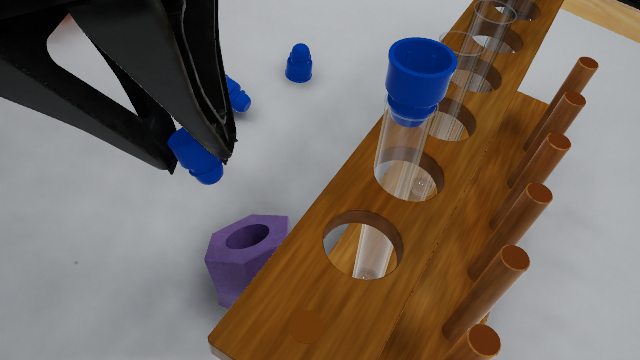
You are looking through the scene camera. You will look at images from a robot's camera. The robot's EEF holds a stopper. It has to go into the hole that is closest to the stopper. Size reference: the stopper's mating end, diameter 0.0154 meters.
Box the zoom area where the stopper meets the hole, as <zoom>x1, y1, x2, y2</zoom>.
<zoom>140, 90, 340, 290</zoom>
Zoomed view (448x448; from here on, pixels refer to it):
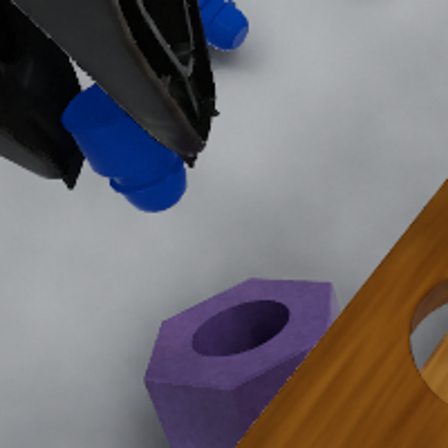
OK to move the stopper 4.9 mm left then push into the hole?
Not yet. That move goes the wrong way. Tilt the stopper's tail end 6° right and 11° away from the camera, pivoting on its leading end. Shift the stopper 4.9 mm right. Then push it straight in.
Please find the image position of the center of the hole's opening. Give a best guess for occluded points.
(240, 327)
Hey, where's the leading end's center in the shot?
(163, 199)
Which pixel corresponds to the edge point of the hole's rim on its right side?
(288, 309)
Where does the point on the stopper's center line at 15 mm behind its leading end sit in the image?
(125, 125)
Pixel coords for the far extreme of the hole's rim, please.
(232, 306)
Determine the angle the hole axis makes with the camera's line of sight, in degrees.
63
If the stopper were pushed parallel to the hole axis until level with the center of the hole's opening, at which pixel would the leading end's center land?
(214, 339)
